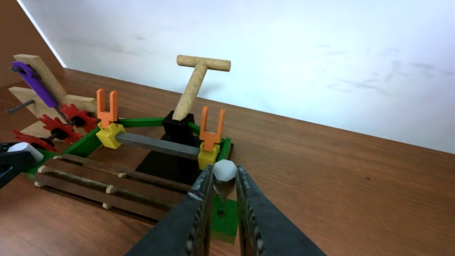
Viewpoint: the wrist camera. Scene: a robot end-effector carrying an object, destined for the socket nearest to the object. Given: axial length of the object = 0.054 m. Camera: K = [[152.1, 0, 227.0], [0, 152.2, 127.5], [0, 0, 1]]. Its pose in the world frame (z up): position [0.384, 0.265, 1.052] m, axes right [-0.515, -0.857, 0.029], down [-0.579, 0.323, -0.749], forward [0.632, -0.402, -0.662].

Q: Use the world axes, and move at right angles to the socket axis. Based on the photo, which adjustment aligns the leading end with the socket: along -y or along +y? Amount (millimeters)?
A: 3.8 mm +y
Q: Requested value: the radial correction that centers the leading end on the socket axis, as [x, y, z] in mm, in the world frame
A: [-2.2, 3.8, 0.0]
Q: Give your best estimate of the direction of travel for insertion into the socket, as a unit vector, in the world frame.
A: [0.00, 0.00, -1.00]
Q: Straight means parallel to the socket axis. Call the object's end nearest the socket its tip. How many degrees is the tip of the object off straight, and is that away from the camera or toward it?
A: 3°, away from the camera
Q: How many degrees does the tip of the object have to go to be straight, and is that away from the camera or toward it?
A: 3°, toward the camera
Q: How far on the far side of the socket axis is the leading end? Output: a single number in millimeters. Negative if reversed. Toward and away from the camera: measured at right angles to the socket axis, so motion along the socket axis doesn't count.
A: 3.8
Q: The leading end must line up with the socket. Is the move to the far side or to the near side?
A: Near side
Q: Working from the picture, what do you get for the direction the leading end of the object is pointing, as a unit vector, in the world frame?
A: [0.05, -0.03, -1.00]
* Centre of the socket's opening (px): (221, 213)
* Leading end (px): (224, 202)
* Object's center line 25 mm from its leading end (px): (224, 190)
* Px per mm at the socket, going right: 1.1
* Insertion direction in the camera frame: [-0.03, 0.75, 0.66]
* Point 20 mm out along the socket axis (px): (221, 203)
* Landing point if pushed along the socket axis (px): (223, 208)
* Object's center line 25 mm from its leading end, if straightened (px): (224, 188)
